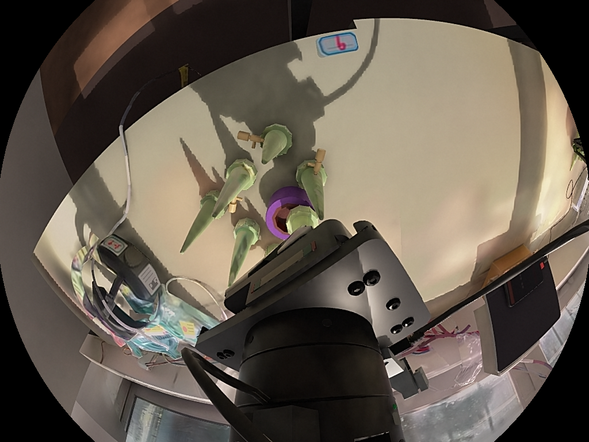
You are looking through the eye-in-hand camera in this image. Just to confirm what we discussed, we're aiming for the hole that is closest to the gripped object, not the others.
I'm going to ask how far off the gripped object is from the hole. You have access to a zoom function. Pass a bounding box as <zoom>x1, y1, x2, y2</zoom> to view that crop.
<zoom>260, 170, 360, 270</zoom>
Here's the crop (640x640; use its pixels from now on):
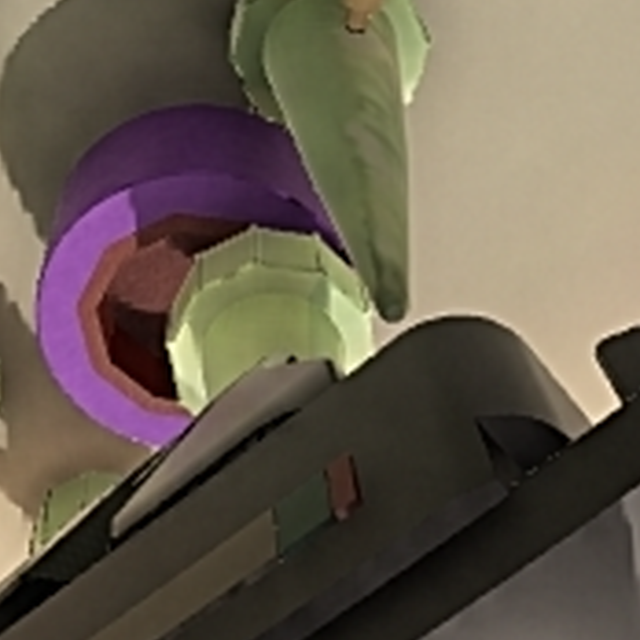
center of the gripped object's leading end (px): [270, 319]
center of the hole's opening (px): [197, 321]
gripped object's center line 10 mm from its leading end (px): [272, 345]
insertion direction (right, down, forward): [-0.01, -0.51, 0.86]
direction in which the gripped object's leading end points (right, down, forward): [0.01, -0.39, 0.92]
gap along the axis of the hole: 4.6 mm
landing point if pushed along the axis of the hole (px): [269, 305]
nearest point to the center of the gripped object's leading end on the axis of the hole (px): [197, 336]
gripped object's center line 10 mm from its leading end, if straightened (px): [272, 353]

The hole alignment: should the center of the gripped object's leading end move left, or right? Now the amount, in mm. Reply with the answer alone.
11.7 mm left

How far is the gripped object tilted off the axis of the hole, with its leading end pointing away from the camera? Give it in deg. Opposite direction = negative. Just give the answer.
+8

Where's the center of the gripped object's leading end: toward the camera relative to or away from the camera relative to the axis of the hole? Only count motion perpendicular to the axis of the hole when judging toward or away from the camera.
toward
